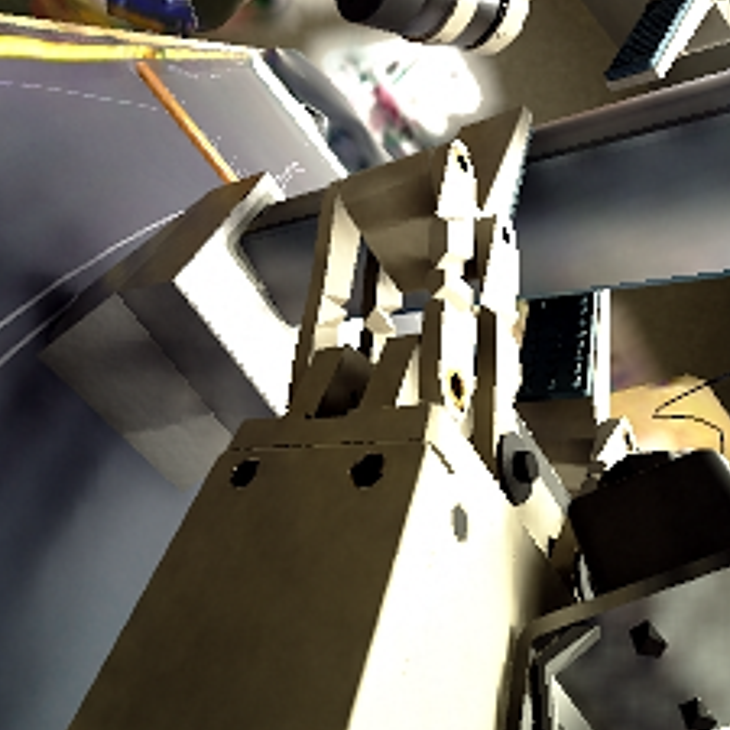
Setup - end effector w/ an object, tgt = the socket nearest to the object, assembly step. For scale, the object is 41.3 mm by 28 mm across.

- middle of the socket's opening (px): (281, 264)
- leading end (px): (279, 263)
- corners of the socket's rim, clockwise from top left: (269, 199), (325, 279), (293, 331), (231, 246)
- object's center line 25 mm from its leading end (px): (328, 253)
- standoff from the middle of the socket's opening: 2 mm
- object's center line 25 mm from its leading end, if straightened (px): (327, 253)
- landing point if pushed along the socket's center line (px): (276, 264)

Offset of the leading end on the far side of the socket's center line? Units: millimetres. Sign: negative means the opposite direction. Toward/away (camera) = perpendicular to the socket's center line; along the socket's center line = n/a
-2

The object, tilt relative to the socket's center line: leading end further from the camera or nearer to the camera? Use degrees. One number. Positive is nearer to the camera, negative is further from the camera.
1

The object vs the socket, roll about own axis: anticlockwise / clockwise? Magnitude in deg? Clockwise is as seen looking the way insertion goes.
7° clockwise

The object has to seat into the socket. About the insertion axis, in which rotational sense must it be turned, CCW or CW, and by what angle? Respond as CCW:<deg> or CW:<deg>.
CCW:7

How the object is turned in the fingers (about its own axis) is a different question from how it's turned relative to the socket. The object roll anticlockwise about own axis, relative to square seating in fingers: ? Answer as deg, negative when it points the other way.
-7

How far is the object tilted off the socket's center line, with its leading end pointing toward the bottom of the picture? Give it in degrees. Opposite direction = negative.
0

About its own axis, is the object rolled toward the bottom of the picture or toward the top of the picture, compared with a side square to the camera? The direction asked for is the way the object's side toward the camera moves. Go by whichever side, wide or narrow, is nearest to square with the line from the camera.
down
